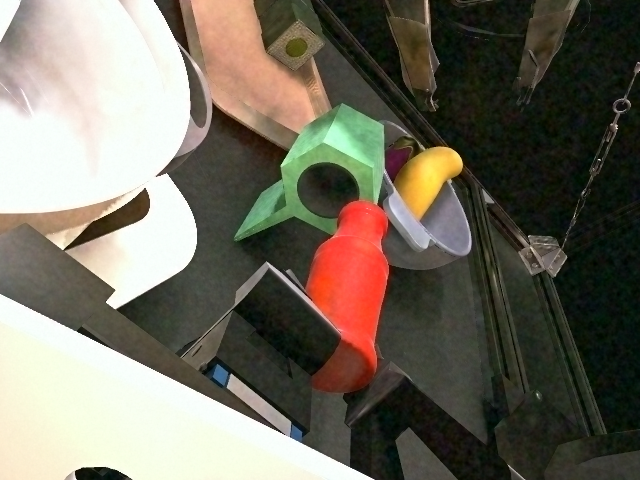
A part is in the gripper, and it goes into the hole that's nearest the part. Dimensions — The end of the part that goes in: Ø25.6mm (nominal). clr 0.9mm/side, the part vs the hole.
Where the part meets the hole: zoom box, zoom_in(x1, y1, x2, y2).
zoom_in(200, 70, 540, 410)
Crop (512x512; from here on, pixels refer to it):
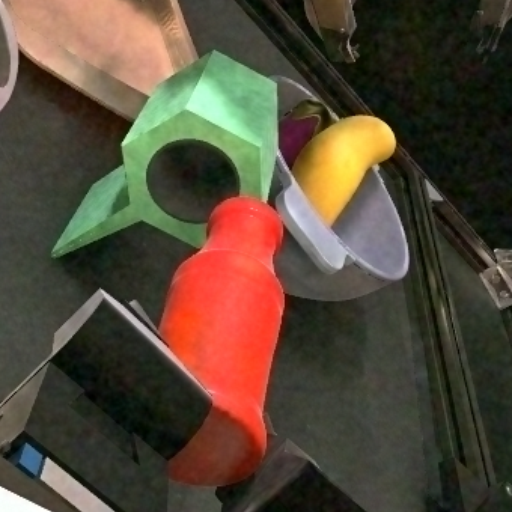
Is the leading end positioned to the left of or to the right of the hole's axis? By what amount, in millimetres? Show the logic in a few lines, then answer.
Leading end at [246, 225], hole at [192, 182]
Gap along the axis ≈ 19.7 mm
Pushed straight in, it lands at [254, 191]
Its miss has a component of 61.7 px to the right
Scale that way ≈ 3.25 px/mm
Offset = 61.7 / 3.25 = 19.0 mm
Final answer: Right, 19.0 mm
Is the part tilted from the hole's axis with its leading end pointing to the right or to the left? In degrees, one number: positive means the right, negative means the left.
1
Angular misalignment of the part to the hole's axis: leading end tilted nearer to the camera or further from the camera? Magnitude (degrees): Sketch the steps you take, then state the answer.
Leading end at [246, 225]
50 mm back along its center line: [211, 352]
If it were straight, that would be at [219, 339]
The difference has a component of 16.0 px further from the camera
At about 3.23 px/mm, that's 16.0 / 3.23 = 5.0 mm
Its tail end leans asin(5.0 / 50) = 6° that way, so its leading end points nearer to the camera
Final answer: Nearer, 6 degrees
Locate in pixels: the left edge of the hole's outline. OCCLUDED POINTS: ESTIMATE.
[150, 169]
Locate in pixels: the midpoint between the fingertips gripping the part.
[189, 382]
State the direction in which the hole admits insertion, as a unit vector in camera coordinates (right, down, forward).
[0.20, -0.56, 0.81]
